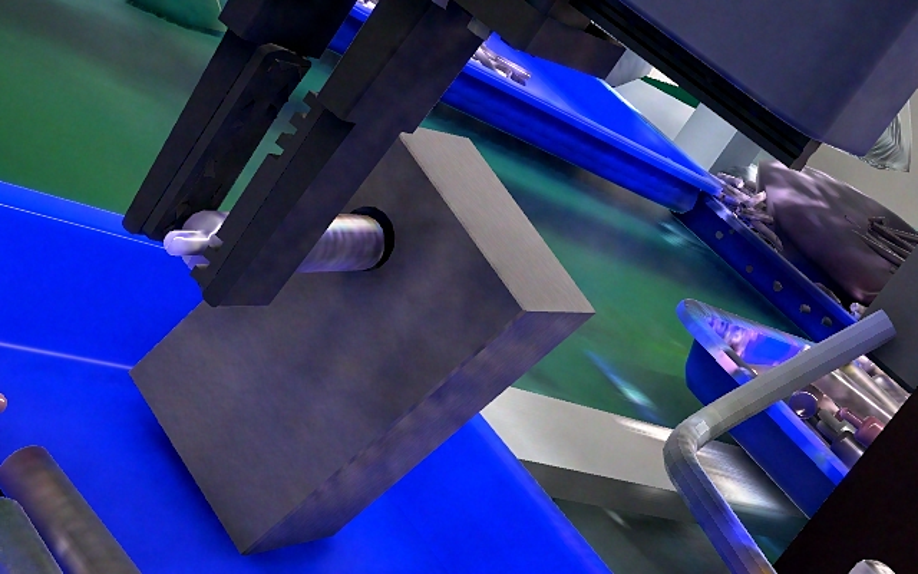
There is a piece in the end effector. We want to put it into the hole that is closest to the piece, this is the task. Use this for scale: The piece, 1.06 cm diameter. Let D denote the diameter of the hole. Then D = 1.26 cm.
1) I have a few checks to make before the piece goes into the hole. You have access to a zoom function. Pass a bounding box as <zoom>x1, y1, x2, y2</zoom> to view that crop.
<zoom>260, 200, 420, 360</zoom>
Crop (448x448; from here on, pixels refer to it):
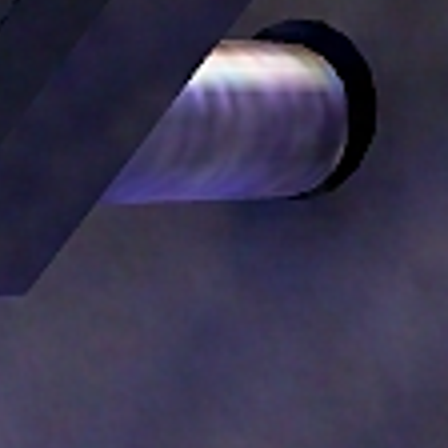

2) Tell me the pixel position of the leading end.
(286, 119)

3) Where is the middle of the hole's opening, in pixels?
(297, 109)

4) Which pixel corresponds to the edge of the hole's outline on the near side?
(377, 116)

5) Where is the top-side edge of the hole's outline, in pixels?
(305, 18)

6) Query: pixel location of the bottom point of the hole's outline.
(289, 201)

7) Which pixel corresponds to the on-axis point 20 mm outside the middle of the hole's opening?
(146, 95)

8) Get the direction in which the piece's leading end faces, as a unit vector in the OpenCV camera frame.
[0.41, -0.03, 0.91]

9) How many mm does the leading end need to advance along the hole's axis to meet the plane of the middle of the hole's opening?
1.5 mm

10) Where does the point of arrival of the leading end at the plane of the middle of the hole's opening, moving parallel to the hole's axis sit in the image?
(297, 120)

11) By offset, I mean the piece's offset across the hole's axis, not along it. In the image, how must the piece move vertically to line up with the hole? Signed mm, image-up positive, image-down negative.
+0.8 mm

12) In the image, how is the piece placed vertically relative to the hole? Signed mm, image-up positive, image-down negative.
-0.8 mm

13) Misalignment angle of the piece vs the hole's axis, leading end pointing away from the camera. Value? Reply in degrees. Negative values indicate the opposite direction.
+3

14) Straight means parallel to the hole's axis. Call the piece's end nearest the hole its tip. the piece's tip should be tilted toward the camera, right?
yes
